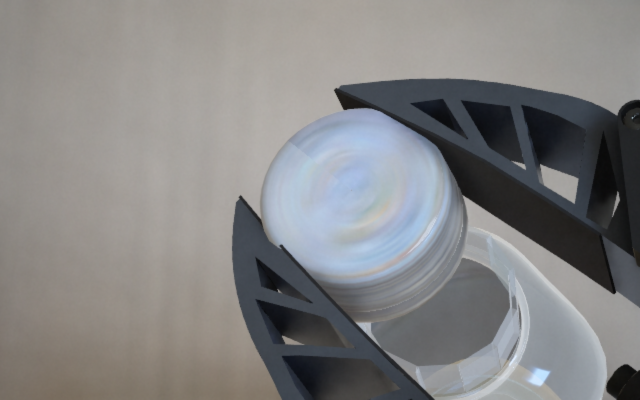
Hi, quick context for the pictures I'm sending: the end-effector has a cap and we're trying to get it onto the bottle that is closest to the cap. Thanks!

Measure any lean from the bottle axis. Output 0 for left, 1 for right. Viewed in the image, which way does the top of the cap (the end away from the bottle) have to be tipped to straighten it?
1
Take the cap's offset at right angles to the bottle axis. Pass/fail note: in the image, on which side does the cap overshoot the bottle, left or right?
Left
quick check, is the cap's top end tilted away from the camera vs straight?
yes
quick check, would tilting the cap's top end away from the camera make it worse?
yes
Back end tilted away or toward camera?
away
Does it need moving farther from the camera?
No.
